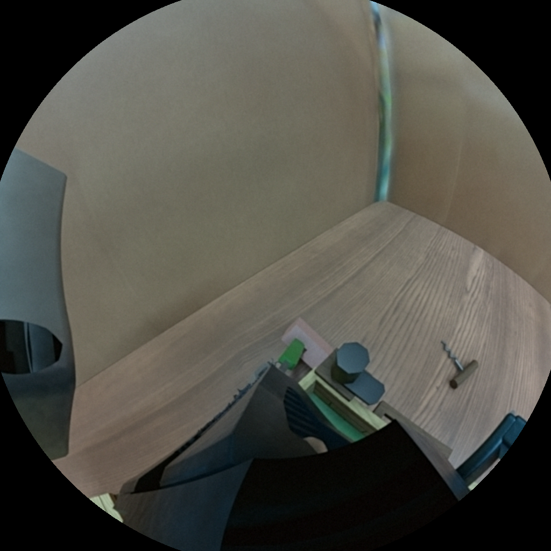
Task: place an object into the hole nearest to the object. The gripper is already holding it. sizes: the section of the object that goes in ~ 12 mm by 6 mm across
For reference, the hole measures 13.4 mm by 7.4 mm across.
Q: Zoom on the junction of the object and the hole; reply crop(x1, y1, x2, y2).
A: crop(240, 300, 340, 400)
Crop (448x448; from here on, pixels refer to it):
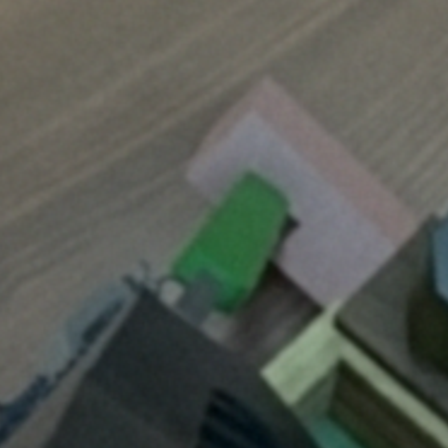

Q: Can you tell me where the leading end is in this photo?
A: [262, 194]

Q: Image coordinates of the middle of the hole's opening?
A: [268, 215]

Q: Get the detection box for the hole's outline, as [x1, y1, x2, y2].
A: [234, 183, 302, 247]

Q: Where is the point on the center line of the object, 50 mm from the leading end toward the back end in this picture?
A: [221, 260]

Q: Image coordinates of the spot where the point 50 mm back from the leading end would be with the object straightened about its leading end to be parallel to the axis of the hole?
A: [240, 278]

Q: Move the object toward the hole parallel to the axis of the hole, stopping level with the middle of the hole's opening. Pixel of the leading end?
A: [263, 189]

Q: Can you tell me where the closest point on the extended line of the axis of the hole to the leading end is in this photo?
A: [267, 220]

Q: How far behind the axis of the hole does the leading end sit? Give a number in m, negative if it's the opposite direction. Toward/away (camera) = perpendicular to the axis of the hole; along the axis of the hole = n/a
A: -0.0057

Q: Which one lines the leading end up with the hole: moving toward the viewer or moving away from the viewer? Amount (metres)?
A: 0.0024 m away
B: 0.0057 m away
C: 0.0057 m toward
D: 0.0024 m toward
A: B

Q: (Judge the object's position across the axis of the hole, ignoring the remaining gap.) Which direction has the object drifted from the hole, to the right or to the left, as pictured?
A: It has drifted to the left.

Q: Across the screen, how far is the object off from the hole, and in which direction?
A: 2.3 mm to the left

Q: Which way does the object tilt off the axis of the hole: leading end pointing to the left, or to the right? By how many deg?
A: Right, 4.2°

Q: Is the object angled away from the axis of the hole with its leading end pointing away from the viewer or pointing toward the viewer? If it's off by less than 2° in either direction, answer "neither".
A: Away

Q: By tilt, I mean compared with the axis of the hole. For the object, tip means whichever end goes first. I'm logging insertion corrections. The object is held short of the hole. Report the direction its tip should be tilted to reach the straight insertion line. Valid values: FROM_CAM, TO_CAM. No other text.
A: TO_CAM

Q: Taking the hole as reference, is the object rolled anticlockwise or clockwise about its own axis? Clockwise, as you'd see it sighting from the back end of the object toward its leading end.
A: Anticlockwise

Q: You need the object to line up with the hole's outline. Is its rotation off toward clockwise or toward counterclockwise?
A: It's off toward counterclockwise.

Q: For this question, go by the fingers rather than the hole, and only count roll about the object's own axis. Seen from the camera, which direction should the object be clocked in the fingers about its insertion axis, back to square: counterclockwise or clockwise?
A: clockwise

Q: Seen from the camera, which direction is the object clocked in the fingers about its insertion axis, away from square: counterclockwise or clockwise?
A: counterclockwise

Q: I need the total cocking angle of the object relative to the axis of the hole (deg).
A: 4.9°
